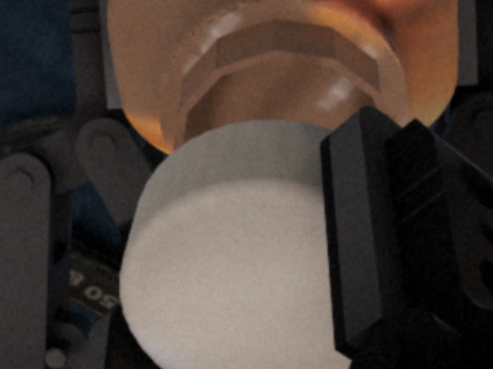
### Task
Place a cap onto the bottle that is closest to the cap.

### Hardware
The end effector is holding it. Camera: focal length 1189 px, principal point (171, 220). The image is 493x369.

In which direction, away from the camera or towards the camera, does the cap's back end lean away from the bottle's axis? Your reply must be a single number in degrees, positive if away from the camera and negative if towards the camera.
2
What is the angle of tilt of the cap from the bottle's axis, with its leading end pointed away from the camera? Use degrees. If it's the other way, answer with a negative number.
-2
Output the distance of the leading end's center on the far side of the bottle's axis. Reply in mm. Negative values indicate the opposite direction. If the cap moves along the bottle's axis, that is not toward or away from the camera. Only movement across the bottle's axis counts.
-0.5
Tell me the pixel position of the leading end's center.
(279, 238)
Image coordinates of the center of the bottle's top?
(283, 150)
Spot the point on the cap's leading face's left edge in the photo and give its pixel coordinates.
(136, 231)
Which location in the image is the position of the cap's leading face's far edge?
(280, 344)
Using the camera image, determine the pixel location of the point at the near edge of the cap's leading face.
(279, 116)
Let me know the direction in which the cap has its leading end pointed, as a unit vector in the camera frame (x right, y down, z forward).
[0.15, -0.61, 0.77]
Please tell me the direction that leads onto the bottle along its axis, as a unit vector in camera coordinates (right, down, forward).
[0.08, -0.58, 0.81]
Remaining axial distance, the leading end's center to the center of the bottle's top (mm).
24.1 mm
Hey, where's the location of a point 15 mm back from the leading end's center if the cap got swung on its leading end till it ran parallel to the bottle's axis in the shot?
(279, 307)
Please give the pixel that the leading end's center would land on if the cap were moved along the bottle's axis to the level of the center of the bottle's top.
(280, 147)
